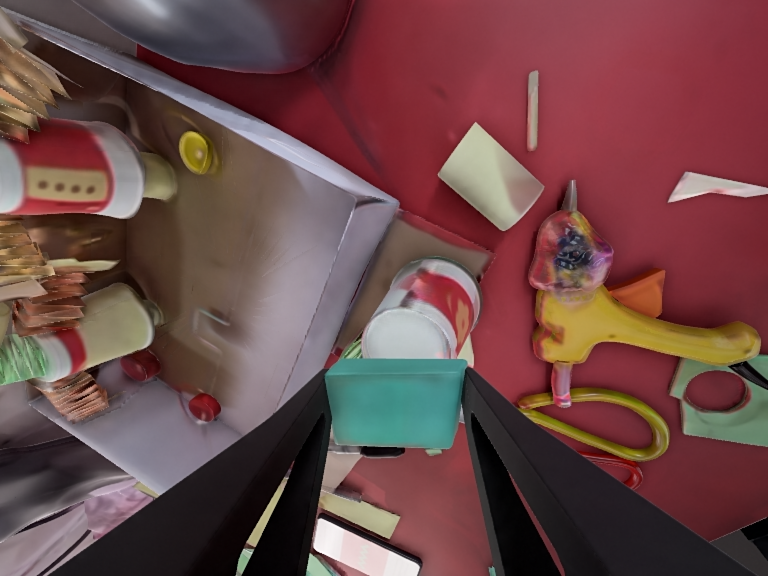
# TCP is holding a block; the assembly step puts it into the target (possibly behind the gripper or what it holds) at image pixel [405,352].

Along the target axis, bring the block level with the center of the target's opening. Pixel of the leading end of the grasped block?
(421,336)

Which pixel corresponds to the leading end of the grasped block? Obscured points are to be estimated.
(401,396)

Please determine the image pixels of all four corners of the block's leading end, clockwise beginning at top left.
(335,356), (468,357), (457,430), (346,428)

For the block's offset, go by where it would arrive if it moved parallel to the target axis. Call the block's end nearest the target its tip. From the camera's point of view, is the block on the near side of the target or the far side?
The near side.

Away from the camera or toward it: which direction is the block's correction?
Away from the camera.

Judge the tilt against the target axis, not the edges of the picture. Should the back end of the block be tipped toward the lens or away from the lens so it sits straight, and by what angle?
Toward the lens, 5°

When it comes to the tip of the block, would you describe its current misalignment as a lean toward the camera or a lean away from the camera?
Toward

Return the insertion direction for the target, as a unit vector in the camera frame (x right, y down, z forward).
[0.28, -0.34, 0.90]

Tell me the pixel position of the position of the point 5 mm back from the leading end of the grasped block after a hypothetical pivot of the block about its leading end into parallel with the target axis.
(398,406)

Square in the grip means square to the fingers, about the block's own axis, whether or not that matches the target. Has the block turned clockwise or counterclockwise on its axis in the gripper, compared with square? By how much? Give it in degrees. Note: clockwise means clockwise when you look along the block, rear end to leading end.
clockwise, 1°

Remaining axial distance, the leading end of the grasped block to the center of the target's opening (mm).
47 mm

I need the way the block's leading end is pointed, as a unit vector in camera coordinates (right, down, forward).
[0.04, -0.49, 0.87]

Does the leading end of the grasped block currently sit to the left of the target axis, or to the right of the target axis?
right

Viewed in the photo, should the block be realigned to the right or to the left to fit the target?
Left

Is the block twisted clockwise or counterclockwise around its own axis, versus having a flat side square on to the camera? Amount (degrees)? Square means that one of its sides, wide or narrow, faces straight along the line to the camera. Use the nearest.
clockwise, 1°

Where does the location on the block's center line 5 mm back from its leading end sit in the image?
(401,408)

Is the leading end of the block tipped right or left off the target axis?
left

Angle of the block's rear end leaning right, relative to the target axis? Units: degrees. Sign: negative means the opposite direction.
16
